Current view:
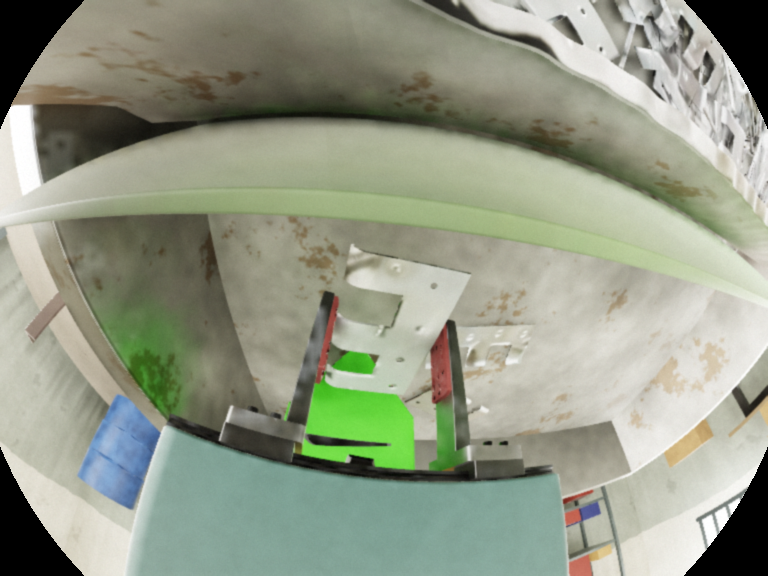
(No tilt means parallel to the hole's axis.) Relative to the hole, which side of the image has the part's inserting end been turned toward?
Left
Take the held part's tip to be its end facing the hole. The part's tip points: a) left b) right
a
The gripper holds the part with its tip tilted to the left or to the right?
The tip is tilted to the left.
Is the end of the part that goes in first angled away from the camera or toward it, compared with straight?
away
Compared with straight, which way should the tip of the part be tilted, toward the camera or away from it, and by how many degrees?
Toward the camera, 2°
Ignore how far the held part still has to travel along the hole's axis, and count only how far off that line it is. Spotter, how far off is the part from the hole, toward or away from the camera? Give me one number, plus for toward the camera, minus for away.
-25.7 mm
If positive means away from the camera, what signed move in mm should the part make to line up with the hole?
-25.7 mm
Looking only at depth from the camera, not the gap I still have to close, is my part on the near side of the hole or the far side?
It's on the far side.
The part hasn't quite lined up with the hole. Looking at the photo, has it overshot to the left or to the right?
It has overshot to the right.
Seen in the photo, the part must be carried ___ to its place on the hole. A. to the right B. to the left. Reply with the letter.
B
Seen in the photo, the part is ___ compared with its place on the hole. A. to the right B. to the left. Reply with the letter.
A
